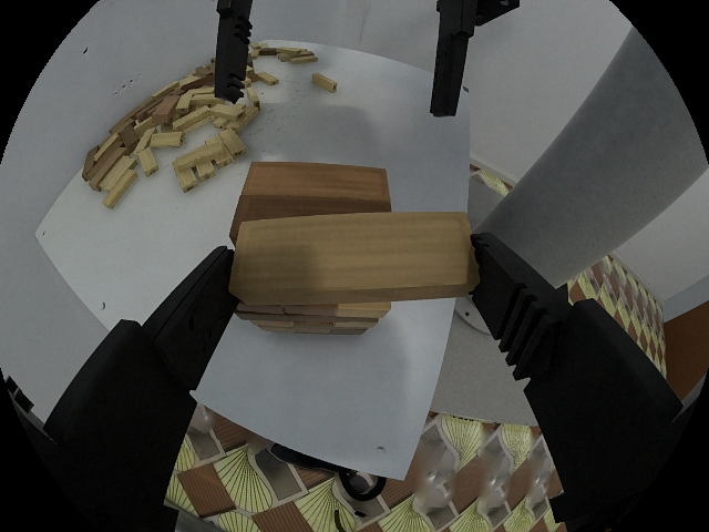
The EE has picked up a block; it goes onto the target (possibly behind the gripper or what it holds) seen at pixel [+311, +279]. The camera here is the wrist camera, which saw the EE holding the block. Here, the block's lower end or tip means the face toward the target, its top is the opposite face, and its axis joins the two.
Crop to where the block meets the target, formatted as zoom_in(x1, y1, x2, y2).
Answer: zoom_in(190, 140, 580, 530)
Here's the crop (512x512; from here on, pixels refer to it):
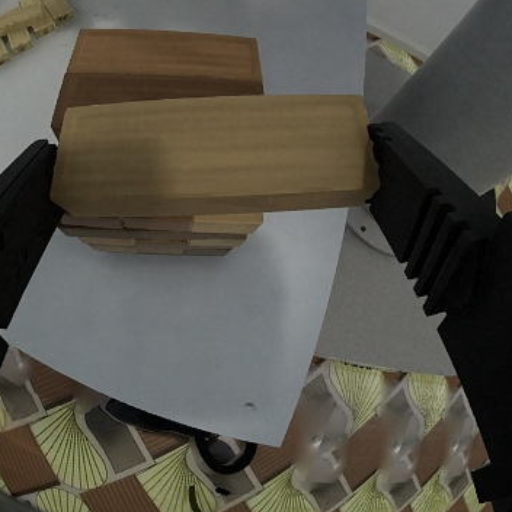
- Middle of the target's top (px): (158, 183)
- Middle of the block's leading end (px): (215, 168)
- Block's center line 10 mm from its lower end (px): (214, 148)
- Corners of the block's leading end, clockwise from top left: (85, 134), (345, 123), (362, 206), (74, 217)
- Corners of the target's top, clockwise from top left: (126, 149), (194, 152), (194, 220), (119, 217)
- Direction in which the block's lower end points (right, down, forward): [0.04, 0.41, 0.91]
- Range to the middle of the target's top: 10.3 cm
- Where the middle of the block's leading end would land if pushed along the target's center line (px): (202, 207)

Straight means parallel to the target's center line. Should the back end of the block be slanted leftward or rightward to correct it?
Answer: It should be slanted rightward.

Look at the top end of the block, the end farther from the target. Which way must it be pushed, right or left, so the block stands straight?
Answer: Right

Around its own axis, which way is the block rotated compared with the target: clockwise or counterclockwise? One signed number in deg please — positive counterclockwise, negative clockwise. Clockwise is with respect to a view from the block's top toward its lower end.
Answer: 0.9

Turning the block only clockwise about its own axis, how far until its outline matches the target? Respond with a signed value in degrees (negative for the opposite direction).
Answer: 0.9

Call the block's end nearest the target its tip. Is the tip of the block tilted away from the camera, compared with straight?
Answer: Yes

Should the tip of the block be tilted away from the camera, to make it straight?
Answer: No

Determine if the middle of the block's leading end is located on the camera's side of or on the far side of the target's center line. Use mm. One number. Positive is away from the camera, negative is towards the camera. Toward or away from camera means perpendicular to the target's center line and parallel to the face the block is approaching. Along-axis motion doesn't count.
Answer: -5.8

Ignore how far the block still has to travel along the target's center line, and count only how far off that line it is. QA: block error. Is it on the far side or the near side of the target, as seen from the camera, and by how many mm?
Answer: Near side, 5.8 mm
